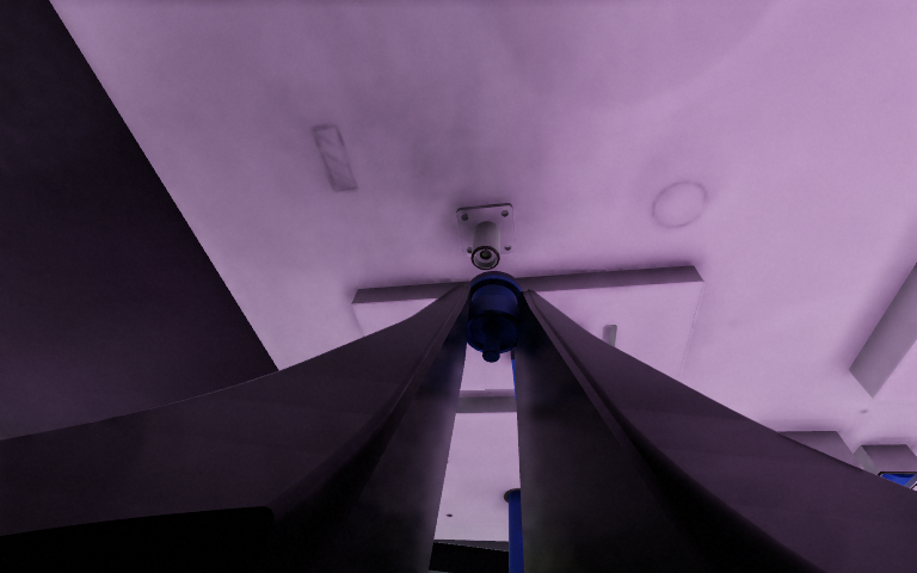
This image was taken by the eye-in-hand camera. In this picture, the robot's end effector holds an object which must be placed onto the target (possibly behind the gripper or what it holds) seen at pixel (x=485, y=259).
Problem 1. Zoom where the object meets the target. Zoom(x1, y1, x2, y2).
zoom(380, 230, 580, 430)
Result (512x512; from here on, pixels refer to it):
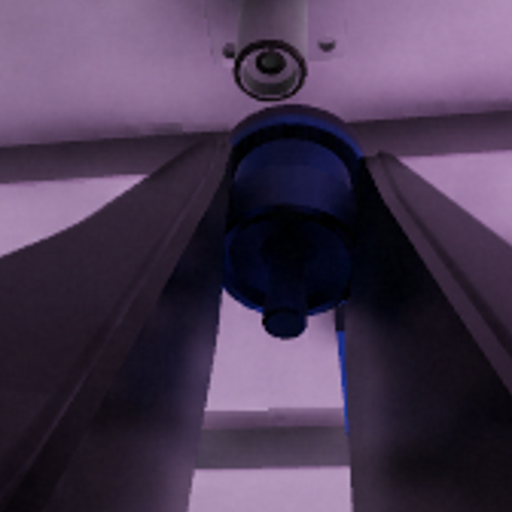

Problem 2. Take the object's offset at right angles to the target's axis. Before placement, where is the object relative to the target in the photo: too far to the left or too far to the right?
It's too far to the right.

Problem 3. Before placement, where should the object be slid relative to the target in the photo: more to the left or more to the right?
It should be slid more to the left.

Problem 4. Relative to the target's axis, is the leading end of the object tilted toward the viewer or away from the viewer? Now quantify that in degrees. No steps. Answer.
away, 2 degrees

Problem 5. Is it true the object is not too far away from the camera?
Yes

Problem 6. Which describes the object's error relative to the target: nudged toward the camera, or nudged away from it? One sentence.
It's nudged toward the camera.
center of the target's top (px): x=269, y=73
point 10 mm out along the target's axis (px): x=266, y=127
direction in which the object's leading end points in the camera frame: [0.10, -0.59, 0.80]
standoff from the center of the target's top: 17.7 mm
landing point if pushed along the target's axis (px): x=295, y=62
